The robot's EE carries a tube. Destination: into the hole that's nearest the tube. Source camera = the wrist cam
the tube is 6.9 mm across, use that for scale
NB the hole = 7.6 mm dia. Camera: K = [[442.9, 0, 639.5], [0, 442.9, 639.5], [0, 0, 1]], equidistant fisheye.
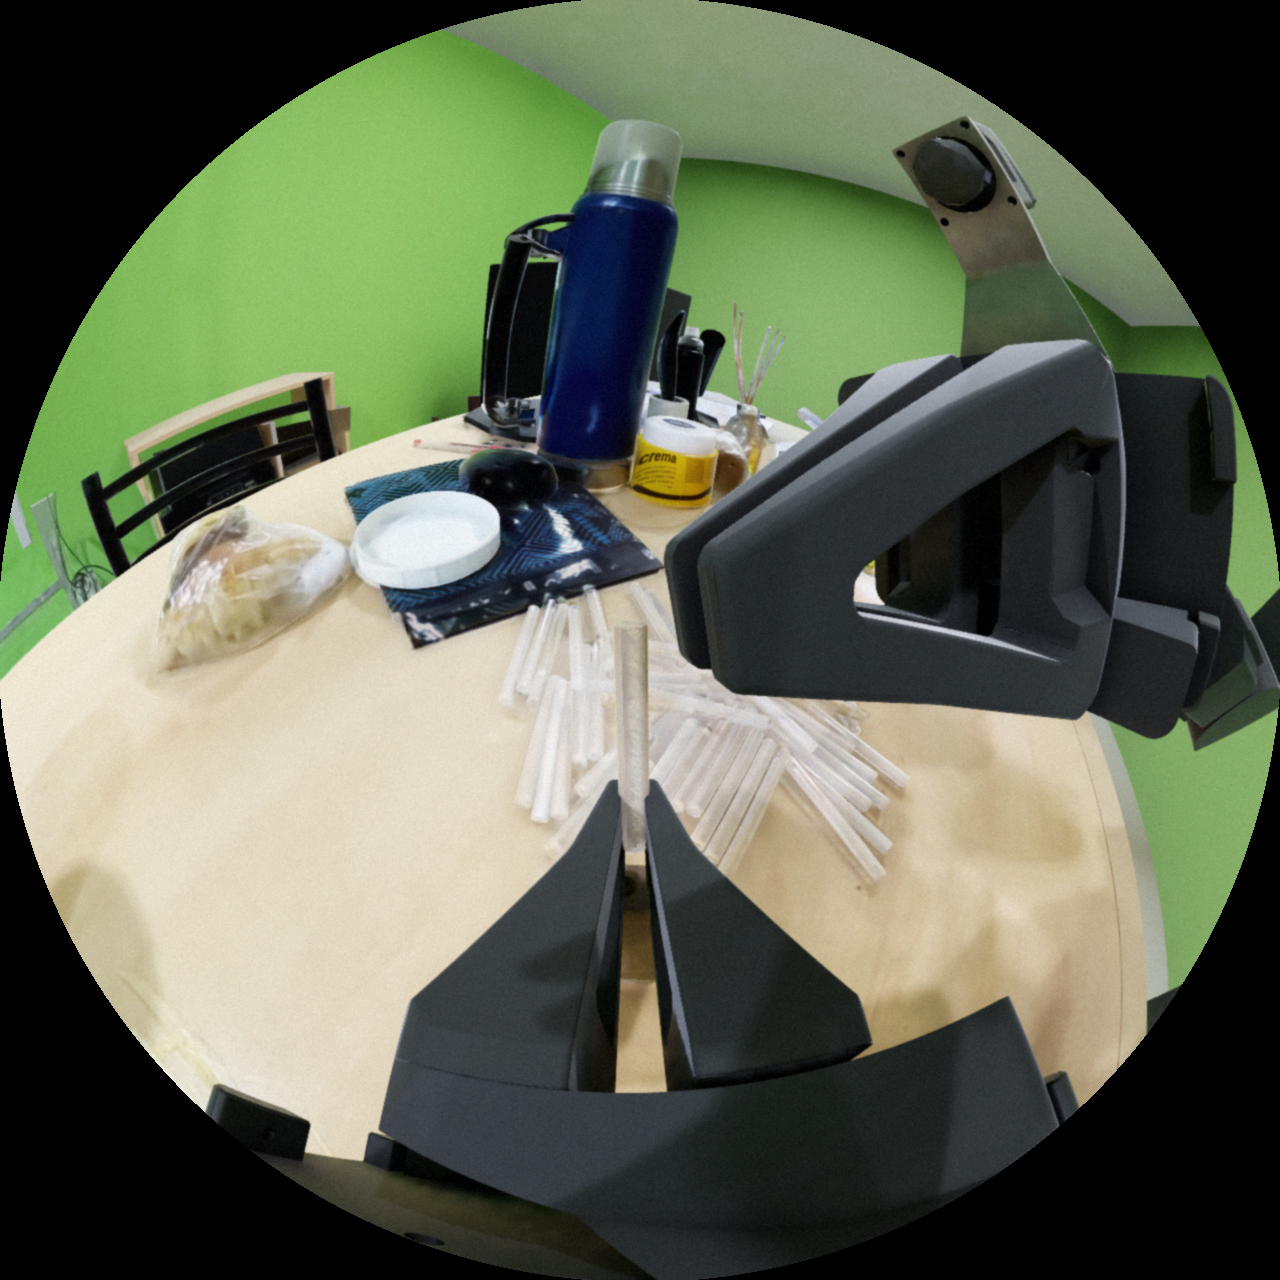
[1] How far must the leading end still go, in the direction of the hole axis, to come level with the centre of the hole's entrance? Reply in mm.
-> 15.2 mm
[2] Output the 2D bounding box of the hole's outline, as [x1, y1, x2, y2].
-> [608, 876, 637, 897]
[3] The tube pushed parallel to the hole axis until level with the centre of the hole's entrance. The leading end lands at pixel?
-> [635, 885]
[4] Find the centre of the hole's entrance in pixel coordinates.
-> [622, 886]
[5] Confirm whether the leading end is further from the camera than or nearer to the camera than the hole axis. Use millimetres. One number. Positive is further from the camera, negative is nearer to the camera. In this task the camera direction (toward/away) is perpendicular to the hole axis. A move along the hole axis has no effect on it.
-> +0.4
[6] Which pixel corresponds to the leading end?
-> [635, 844]
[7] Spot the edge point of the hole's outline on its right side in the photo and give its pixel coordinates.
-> [637, 886]
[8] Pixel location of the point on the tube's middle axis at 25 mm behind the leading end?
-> [633, 755]
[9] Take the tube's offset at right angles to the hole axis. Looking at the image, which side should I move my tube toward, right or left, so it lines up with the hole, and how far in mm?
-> Left, 3.2 mm
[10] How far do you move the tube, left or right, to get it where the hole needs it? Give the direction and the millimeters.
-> 3.2 mm left
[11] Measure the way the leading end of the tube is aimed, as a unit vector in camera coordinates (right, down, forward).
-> [0.02, 0.97, 0.23]
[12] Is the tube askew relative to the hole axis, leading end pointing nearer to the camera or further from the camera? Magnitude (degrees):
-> 4° nearer
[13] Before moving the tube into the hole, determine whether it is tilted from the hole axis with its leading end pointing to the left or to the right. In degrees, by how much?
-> 1° right
